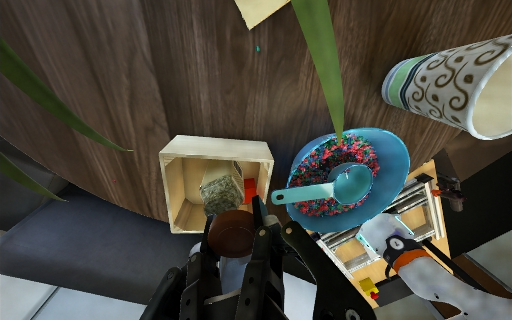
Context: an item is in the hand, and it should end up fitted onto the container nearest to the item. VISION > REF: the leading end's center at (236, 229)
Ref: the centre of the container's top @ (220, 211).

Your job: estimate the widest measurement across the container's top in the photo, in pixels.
36

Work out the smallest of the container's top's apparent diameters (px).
26

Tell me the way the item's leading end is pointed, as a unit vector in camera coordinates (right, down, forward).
[-0.07, -0.41, 0.91]

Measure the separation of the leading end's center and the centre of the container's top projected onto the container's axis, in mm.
27.9

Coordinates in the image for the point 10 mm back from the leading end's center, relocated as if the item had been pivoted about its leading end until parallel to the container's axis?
(235, 239)

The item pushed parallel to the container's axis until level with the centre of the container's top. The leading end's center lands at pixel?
(236, 206)

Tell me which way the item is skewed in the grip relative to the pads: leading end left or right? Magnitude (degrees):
2 degrees left

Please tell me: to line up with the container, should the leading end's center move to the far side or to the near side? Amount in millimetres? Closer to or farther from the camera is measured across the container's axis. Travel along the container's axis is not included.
7.7 mm to the far side
